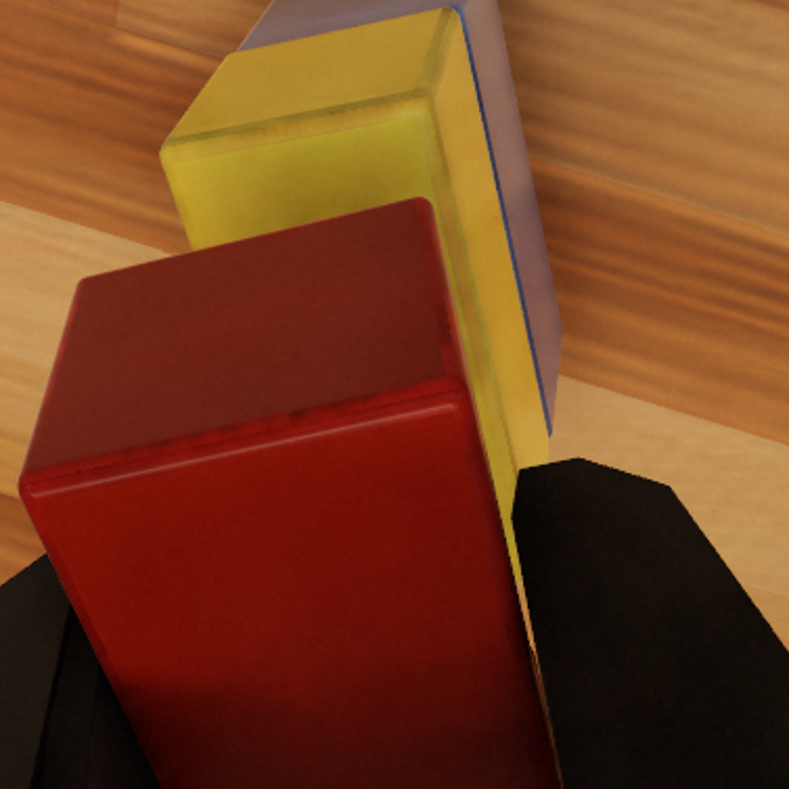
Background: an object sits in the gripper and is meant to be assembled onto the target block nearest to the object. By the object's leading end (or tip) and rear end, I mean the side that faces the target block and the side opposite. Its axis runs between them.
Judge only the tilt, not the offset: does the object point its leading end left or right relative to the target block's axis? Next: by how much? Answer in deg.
Left, 11°
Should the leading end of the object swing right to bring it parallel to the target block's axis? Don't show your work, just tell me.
Yes
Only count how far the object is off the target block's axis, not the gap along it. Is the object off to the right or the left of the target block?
It's off to the right.
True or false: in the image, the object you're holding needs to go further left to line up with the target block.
True
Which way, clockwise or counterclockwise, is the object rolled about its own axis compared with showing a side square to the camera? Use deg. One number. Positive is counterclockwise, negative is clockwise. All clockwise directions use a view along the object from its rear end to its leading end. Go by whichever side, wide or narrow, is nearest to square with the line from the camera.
12
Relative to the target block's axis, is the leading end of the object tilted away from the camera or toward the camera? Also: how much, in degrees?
Away, 3°
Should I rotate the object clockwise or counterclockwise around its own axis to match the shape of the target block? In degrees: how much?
Counterclockwise, 1°
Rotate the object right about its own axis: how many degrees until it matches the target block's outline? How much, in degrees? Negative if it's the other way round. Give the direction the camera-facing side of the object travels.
-1
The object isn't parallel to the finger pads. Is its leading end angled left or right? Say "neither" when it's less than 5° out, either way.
neither
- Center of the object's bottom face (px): (338, 516)
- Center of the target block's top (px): (361, 384)
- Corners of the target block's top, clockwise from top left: (149, 148), (429, 93), (543, 586), (309, 603)
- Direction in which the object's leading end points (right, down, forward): [0.00, -0.56, 0.83]
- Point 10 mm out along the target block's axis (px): (345, 437)
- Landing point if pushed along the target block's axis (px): (375, 384)
